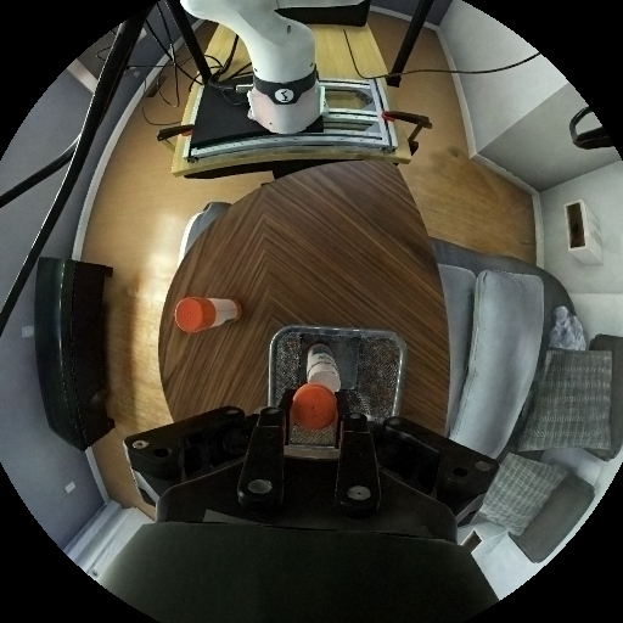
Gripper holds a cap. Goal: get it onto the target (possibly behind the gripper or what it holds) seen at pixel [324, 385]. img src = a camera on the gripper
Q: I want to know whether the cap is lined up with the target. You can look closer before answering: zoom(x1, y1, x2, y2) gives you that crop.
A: zoom(250, 340, 380, 470)
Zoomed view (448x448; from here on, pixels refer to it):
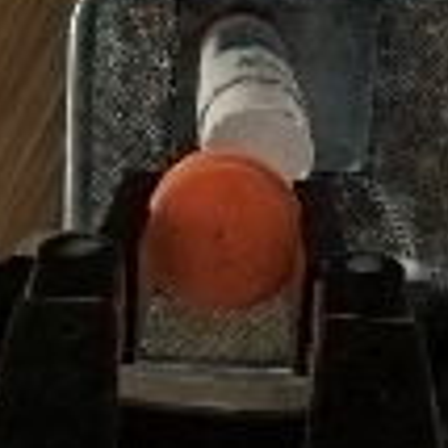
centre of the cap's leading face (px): (222, 217)
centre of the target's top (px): (258, 157)
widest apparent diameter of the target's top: 111 px
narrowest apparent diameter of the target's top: 102 px
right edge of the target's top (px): (313, 150)
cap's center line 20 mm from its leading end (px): (223, 232)
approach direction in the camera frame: [-0.01, -0.04, 1.00]
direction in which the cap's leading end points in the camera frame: [0.00, 0.25, 0.97]
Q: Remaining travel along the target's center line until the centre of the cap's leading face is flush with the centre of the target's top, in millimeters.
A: Can't tell exactly from this far: probably 8 to 27 mm. A closer look would help.
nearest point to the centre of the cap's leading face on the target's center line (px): (264, 191)
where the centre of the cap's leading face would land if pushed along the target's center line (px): (220, 180)
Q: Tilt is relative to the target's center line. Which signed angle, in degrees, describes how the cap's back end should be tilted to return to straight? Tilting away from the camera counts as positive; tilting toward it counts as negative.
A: +17°
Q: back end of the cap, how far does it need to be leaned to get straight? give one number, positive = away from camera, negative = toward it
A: +17°
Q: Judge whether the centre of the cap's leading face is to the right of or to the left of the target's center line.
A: left
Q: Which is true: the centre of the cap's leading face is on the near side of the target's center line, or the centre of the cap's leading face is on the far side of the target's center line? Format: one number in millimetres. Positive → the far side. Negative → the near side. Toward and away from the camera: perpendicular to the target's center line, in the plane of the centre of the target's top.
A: 4.6
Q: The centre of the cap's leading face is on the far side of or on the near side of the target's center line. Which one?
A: far side
